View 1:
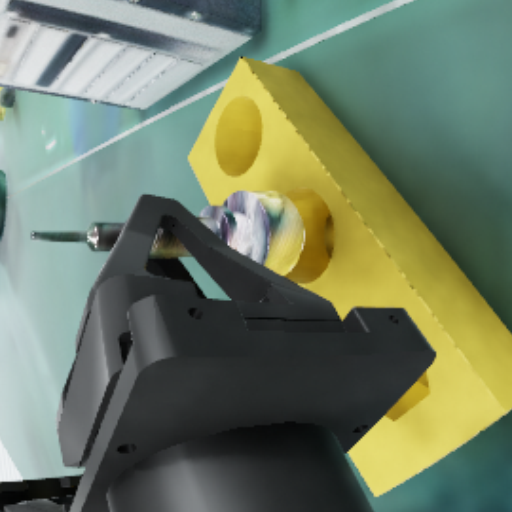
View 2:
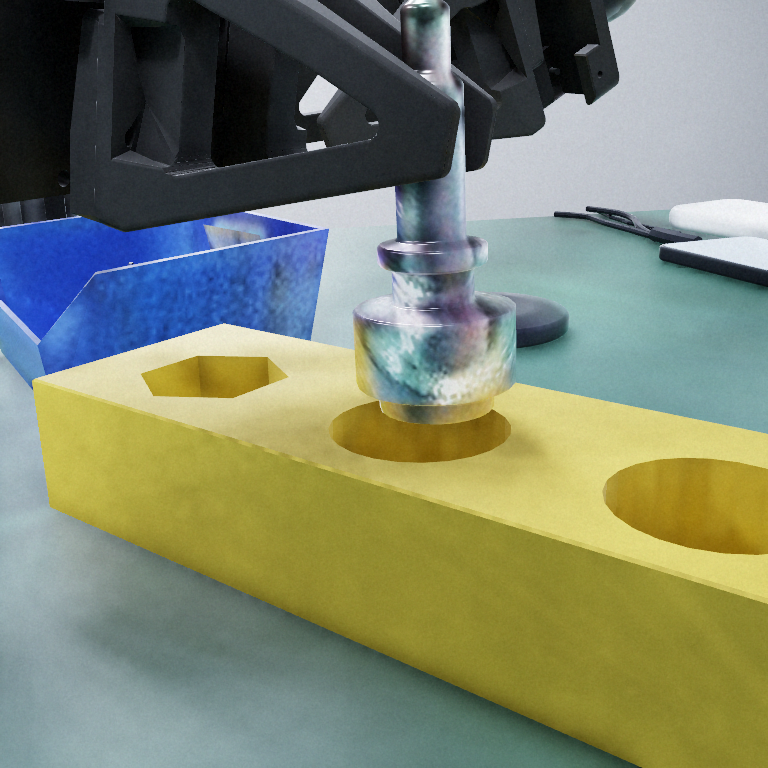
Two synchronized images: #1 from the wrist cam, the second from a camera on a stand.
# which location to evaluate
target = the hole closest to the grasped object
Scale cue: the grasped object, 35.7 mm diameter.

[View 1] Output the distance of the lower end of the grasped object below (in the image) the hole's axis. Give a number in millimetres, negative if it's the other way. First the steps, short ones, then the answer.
Leading end at [284, 234], hole at [299, 235]
Gap along the axis ≈ 5.0 mm
Pushed straight in, it lands at [293, 234]
Its miss has a component of 1.9 px toward the top of the picture
Scale that way ≈ 2.32 px/mm
Offset = 1.9 / 2.32 = 0.8 mm
Final answer: -0.8

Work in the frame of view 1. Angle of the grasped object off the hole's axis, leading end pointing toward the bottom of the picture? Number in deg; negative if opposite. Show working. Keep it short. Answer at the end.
Leading end at [284, 234]
50 mm back along its center line: [182, 236]
If it were straight, that would be at [180, 233]
The difference has a component of 3.6 px toward the bottom of the picture
At about 2.73 px/mm, that's 3.6 / 2.73 = 1.3 mm
Its tail end leans asin(1.3 / 50) = 1° that way, so its leading end points toward the top of the picture
Final answer: -1

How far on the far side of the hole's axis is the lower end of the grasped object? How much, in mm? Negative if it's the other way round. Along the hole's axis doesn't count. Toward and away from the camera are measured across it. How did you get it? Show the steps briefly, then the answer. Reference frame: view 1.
View 1: leading end at [284, 234], hole at [299, 235]
View 2: leading end at [437, 406], hole at [419, 426]
Let g be the gap along the axis, d the offset away from view 1's camera, and s the offset downward in view 1
s ≈ -0.8 mm
In view 1 it looks 6.3 mm out along the axis: 0.74 g + 0.67 d = 6.3
In view 2 it looks 4.0 mm across the axis (right is positive): 0.98 d - 0.2 s = 4.0
Solving: g = 5.0 mm, d = 3.9 mm
Final answer: 3.9

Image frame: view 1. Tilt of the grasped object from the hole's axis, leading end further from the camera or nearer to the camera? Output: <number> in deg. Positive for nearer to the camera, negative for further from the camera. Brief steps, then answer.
If it were straight, the grasped object would be seen about 49° from end-on
It's seen about 48° from end-on
Its tail end leans 49 - 48 = 1° nearer to the camera, so its leading end points further from the camera
Final answer: -1
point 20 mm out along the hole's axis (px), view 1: [262, 236]
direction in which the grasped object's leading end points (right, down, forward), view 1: [0.72, 0.09, 0.69]
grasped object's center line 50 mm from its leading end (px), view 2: [430, 182]
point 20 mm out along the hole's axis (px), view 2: [419, 342]
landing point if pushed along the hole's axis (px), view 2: [437, 426]

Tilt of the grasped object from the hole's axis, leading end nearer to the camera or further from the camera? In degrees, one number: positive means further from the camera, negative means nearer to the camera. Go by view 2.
-1
